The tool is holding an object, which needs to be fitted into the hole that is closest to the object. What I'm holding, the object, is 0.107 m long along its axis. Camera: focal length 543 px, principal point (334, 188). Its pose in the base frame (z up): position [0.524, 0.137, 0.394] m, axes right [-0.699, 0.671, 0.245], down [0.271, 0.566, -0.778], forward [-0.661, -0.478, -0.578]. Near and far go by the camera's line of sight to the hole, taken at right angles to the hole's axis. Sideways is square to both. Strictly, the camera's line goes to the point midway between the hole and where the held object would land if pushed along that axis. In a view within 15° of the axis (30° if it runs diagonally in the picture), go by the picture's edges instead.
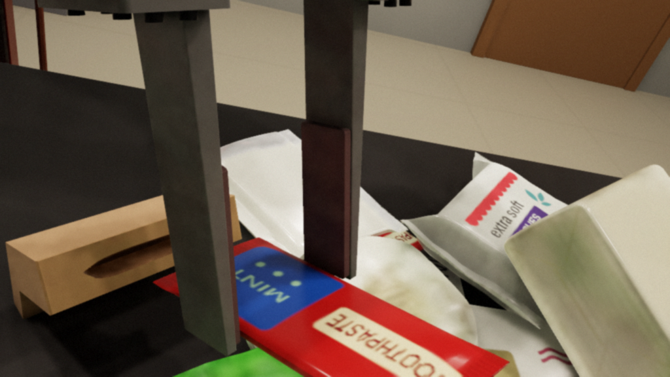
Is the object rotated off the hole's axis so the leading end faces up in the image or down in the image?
up
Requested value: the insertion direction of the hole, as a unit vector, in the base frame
[0.00, -0.87, -0.49]
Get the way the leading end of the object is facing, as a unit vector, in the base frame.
[0.08, -0.95, -0.31]
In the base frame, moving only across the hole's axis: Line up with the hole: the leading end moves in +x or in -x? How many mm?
+x, 9.1 mm
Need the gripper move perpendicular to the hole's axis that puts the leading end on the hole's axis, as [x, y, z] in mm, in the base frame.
[9.1, 0.3, -0.5]
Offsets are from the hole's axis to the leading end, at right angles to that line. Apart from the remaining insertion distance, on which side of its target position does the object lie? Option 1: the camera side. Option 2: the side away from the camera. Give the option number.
2
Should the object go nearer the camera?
Yes
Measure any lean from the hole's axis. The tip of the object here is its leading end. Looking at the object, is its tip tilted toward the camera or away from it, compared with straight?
toward
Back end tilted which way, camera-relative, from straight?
Away from the camera.
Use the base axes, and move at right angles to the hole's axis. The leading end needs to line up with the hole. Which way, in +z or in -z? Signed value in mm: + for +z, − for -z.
-0.5
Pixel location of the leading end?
(209, 257)
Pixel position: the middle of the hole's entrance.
(148, 251)
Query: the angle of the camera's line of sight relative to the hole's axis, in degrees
29°
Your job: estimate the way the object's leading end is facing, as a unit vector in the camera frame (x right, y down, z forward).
[-0.77, -0.27, 0.58]
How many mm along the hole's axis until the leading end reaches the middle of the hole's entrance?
30.6 mm
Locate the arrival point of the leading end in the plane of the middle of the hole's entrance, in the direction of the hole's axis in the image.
(169, 242)
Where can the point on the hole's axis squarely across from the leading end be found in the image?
(188, 268)
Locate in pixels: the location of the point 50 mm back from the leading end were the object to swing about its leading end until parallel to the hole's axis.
(299, 290)
